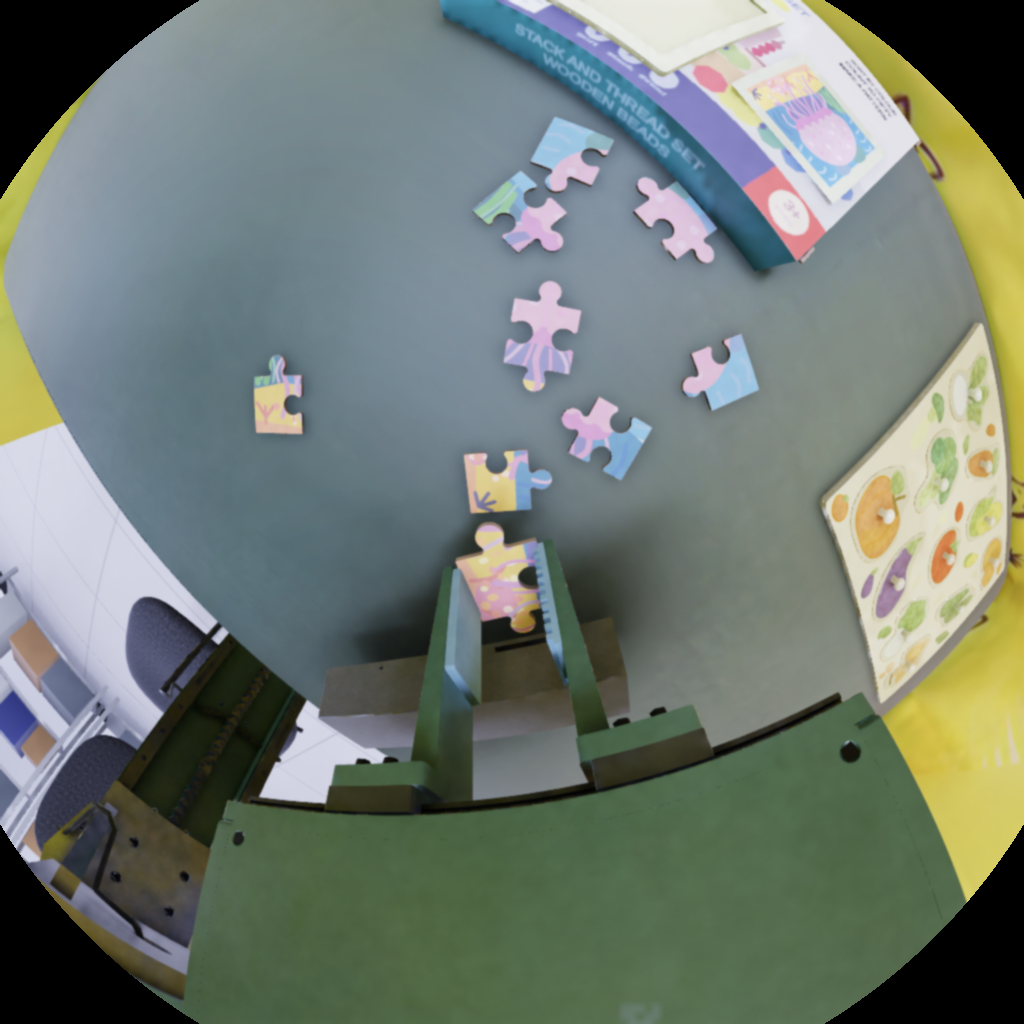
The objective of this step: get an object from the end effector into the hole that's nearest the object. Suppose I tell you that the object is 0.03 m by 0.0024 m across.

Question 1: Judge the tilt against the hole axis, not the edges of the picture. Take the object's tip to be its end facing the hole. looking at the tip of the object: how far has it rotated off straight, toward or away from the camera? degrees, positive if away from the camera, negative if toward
-13°
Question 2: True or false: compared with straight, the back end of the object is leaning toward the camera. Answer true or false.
false
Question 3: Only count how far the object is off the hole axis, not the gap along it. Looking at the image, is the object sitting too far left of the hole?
No
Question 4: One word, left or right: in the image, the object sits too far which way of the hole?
right
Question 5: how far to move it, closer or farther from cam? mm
farther, 9.8 mm
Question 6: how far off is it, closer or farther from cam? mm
closer, 9.8 mm
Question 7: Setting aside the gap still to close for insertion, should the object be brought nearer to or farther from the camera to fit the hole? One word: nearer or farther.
farther
